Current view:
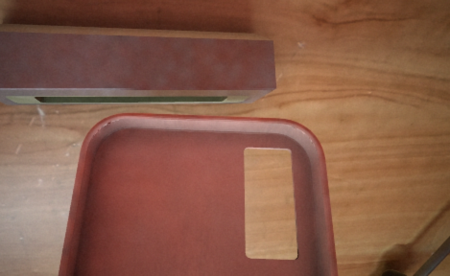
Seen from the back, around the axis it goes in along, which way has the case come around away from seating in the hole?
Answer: Counterclockwise
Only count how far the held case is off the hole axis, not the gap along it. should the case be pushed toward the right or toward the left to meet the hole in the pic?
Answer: toward the left
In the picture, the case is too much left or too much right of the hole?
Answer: Too much right
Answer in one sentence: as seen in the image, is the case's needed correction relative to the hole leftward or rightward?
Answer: Its needed correction is leftward.
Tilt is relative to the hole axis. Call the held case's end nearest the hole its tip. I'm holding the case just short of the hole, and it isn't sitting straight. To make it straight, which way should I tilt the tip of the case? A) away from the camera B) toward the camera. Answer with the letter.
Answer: B
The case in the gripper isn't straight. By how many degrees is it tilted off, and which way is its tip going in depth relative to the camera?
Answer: 16°, tip away from the camera
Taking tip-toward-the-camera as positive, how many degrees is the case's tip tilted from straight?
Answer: -16 degrees
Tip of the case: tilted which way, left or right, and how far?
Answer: 6° to the right
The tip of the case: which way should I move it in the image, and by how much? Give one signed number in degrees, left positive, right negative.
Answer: 6°
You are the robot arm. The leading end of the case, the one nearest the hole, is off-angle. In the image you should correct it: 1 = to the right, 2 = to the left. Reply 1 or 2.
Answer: 2
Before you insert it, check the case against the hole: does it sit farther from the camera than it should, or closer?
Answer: Closer
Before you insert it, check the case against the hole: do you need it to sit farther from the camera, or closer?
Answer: Farther
